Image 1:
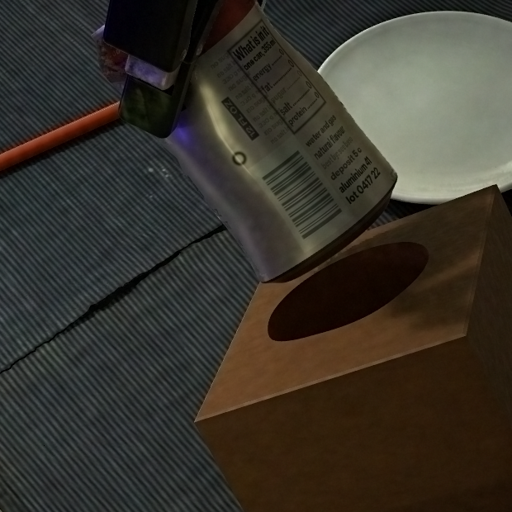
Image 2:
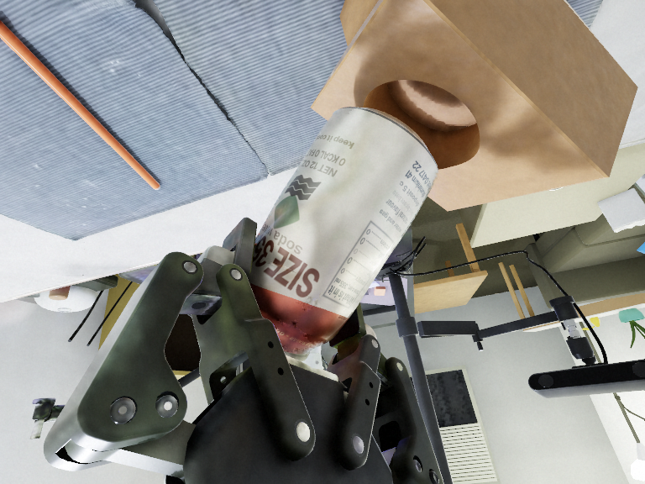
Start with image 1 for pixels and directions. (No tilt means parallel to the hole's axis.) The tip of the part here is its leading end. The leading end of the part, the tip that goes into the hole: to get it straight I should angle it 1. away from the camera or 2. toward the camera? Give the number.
1
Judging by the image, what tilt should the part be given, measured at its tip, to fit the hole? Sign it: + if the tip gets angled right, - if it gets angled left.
-11°
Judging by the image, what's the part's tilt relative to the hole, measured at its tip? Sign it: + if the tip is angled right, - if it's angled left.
11°
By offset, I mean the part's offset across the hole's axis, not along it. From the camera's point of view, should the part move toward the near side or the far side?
Toward the near side.
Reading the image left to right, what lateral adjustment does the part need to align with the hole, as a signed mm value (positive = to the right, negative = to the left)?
-5.6 mm
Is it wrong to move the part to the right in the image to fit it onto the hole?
Yes
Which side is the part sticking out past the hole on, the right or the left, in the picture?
right
